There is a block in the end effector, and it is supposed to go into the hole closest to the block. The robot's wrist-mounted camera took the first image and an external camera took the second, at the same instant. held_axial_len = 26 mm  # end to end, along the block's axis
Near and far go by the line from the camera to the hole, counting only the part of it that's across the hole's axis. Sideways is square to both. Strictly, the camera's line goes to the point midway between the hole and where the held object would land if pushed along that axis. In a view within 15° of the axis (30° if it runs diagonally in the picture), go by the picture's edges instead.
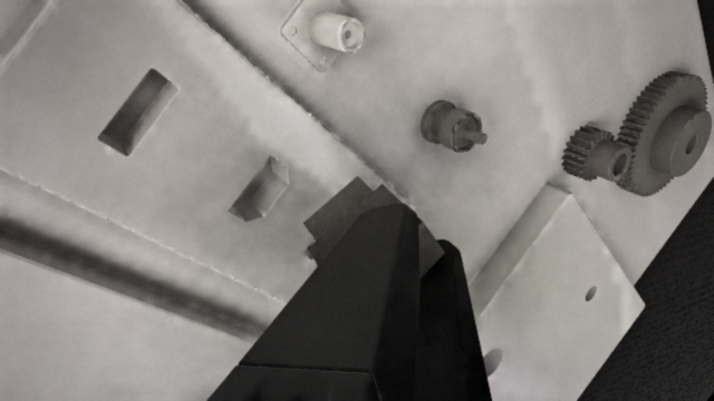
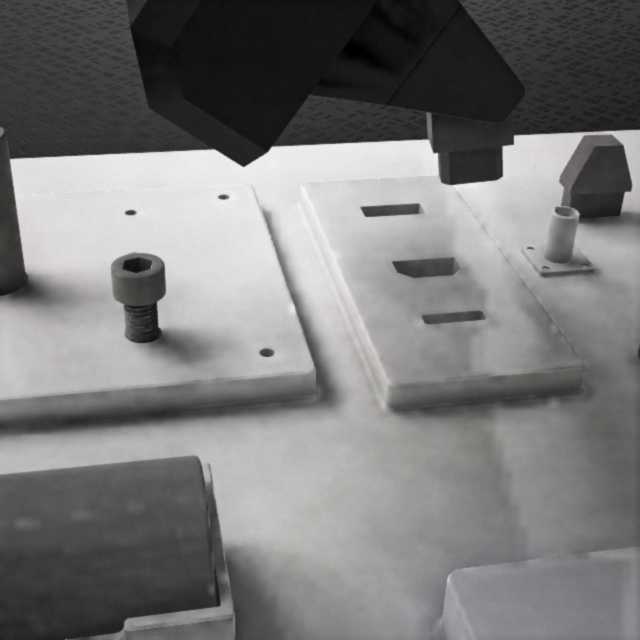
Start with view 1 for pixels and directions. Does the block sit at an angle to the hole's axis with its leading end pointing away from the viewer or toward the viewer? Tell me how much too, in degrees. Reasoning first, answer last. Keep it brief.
Leading end at (339, 209)
10 mm back along its center line: (358, 231)
If it were straight, that would be at (363, 227)
The difference has a component of 0.9 px toward the viewer
At about 3.34 px/mm, that's 0.9 / 3.34 = 0.3 mm
Its rear end leans asin(0.3 / 10) = 2° that way, so its leading end points away from the viewer
=> Away, 2°
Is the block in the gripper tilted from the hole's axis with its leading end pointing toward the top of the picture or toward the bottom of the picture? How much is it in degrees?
Up, 8°
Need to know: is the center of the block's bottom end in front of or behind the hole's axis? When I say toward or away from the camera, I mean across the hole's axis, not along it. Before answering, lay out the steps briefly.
View 1: leading end at (339, 209), hole at (262, 192)
View 2: leading end at (471, 177), hole at (428, 267)
Let g be the gap along the axis, d the offset away from view 1's camera, and s the offset downward in view 1
s ≈ -9.1 mm
In view 1 it looks 15.4 mm out along the axis: 0.54 g + 0.84 d + 0.05 s = 15.4
In view 2 it looks 25.1 mm out along the axis: 0.88 g - 0.46 d - 0.12 s = 25.1
Solving: g = 27.8 mm, d = 1.0 mm
=> Behind
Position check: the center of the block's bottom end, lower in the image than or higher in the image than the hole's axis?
Higher
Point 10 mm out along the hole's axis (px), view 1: (278, 206)
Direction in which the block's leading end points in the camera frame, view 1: [-0.43, -0.47, 0.77]
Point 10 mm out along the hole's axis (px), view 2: (431, 235)
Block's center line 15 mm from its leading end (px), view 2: (469, 123)
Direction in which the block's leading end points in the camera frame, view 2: [0.10, 0.85, 0.51]
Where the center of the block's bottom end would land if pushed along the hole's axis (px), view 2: (460, 268)
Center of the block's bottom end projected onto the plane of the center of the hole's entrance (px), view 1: (287, 169)
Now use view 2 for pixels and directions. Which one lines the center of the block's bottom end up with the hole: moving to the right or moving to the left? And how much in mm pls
Left, 9.0 mm
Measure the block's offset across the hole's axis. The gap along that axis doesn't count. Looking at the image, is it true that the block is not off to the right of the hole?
No
